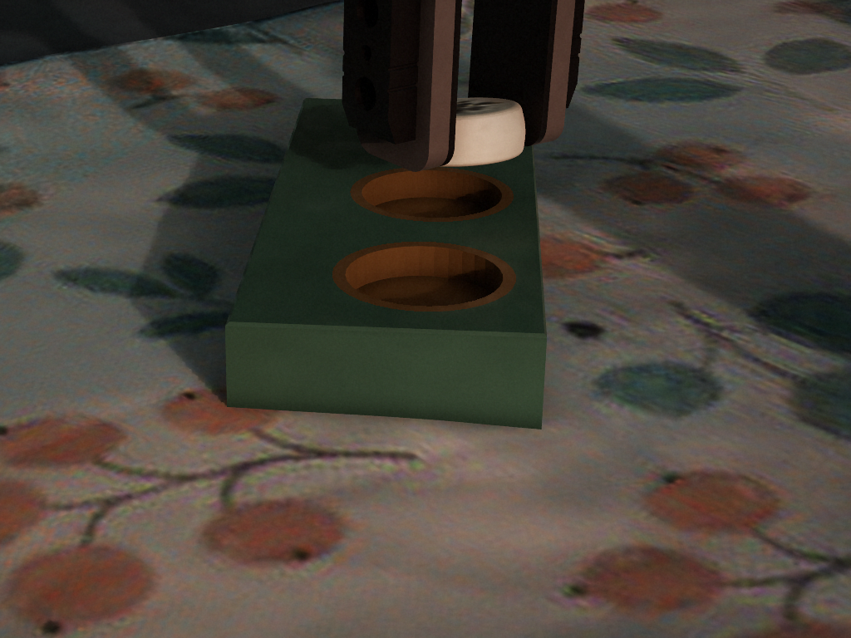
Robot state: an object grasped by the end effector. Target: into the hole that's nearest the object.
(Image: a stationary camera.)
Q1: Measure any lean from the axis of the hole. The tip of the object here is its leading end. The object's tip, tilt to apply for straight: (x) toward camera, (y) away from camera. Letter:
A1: y
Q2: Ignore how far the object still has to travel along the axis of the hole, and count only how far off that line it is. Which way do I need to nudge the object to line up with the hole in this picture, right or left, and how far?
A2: Left, 6.4 mm
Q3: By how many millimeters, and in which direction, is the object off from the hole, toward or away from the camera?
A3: 3.3 mm toward the camera
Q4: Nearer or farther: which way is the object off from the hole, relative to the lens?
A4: Nearer
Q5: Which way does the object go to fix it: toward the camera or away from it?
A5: Away from the camera, 3.3 mm.
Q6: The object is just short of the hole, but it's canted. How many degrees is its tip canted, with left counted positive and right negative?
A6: -5°
